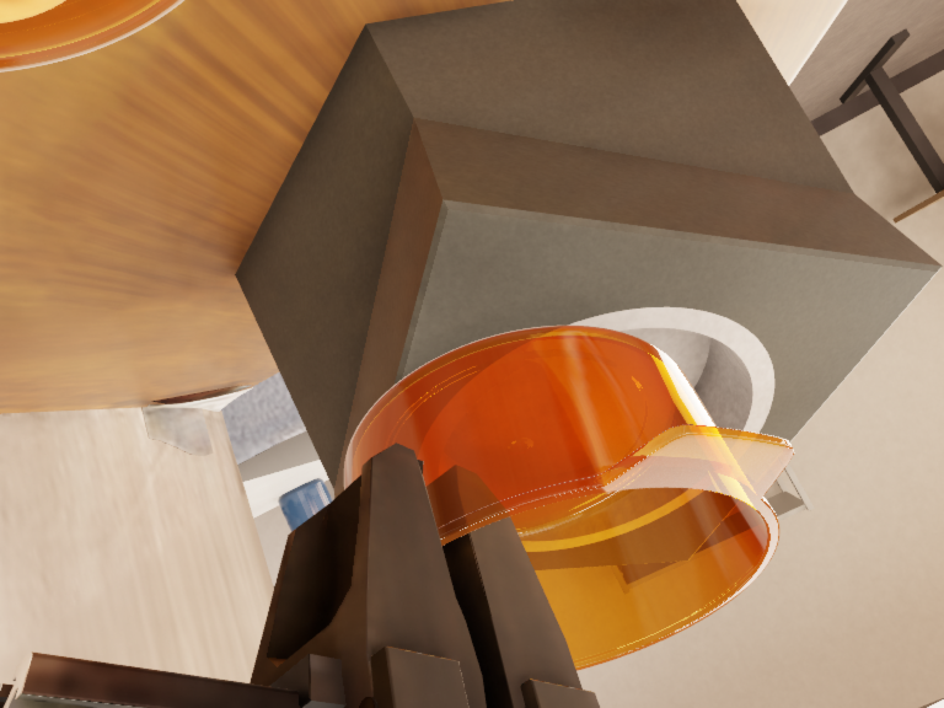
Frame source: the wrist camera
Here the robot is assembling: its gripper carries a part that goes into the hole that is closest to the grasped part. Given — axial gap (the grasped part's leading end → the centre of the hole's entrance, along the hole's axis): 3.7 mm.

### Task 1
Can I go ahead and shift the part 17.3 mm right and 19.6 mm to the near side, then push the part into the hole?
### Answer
Not yet. That move goes the wrong way. Swing the part's tail end 2 deg to the near side, pivoting on its leading end. Move the part 17.3 mm right and 19.6 mm to the far side. Then push it straight in.

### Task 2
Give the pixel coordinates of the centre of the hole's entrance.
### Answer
(597, 451)

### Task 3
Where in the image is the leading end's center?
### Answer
(518, 444)

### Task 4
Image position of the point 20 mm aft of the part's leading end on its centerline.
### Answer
(541, 520)

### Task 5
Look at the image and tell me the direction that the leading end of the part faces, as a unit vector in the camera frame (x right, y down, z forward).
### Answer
[-0.19, -0.71, 0.68]

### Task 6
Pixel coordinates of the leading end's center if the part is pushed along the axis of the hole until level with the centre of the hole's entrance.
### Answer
(514, 432)
